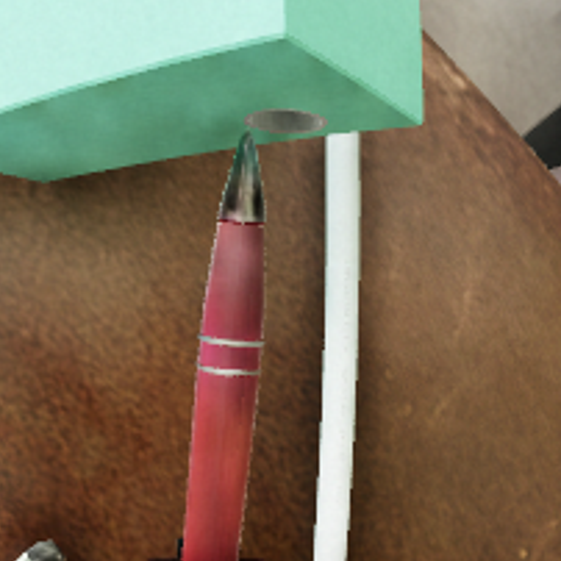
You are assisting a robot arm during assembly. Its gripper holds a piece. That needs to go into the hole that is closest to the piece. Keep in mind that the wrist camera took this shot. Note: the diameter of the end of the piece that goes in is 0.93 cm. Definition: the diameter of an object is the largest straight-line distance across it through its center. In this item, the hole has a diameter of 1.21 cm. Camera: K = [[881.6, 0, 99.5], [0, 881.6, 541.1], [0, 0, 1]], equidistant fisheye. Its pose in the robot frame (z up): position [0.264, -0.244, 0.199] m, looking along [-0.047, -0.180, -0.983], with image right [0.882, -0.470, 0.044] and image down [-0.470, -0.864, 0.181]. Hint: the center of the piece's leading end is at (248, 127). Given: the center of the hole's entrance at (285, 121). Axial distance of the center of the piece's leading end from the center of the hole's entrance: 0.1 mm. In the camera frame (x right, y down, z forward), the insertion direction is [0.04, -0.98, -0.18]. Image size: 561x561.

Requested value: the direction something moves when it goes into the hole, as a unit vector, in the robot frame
[0.50, 0.86, 0.00]

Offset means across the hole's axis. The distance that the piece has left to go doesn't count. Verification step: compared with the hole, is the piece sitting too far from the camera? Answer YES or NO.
YES

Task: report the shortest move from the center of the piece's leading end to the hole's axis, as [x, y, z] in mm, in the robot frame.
[4.5, -2.6, 5.0]

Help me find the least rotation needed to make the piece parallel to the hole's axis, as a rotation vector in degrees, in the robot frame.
[-10, 6, 0]

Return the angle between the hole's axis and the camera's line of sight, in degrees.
72.6 degrees

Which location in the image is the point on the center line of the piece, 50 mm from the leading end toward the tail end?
(225, 409)

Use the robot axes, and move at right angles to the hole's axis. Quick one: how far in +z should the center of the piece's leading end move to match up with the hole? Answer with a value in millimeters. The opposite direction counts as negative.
+5.0

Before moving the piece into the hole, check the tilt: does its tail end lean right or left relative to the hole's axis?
Left

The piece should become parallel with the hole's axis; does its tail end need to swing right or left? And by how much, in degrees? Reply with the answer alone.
Right, 3.0 degrees

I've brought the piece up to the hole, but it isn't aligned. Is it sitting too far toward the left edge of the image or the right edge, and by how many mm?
The left edge, 6.2 mm

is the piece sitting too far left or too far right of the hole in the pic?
too far left

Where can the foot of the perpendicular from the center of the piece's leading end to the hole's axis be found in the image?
(285, 122)

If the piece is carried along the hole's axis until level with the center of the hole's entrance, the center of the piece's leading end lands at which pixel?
(248, 126)

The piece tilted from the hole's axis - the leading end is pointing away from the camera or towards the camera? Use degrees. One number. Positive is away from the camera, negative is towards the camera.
-11.5

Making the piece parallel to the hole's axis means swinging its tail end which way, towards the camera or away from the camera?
Towards

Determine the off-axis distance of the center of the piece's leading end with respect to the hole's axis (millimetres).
7.2 mm
